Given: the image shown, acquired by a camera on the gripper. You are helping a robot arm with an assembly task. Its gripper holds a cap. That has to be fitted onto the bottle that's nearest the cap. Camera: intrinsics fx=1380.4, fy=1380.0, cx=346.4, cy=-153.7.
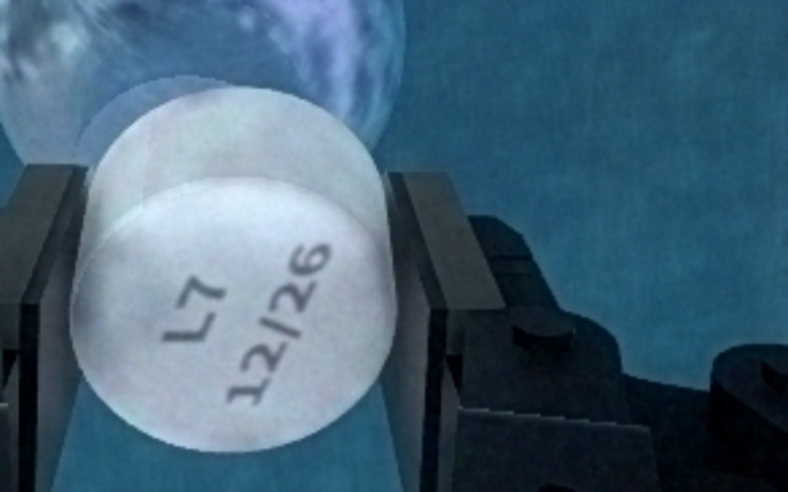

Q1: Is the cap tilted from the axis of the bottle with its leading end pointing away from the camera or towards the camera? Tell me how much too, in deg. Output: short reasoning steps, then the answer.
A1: If it were straight, the cap would be seen about 30° from end-on
It's seen about 34° from end-on
Its tail end leans 34 - 30 = 4° away from the camera, so its leading end points towards the camera
So: towards, 4°

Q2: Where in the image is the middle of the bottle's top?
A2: [187, 182]

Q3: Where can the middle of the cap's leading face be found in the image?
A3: [237, 218]

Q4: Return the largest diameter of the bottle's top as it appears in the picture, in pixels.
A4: 233 px

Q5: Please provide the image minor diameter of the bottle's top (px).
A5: 204 px

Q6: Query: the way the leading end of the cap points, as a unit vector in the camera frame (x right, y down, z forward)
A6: [-0.07, -0.33, 0.94]

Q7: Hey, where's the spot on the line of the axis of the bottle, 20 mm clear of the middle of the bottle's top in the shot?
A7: [179, 283]

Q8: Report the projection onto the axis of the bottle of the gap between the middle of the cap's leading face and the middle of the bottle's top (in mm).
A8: 8.1 mm

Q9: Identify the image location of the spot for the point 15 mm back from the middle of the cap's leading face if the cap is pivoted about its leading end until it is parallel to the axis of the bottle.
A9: [237, 299]

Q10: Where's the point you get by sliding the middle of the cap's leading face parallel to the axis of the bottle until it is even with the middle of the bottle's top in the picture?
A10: [237, 180]
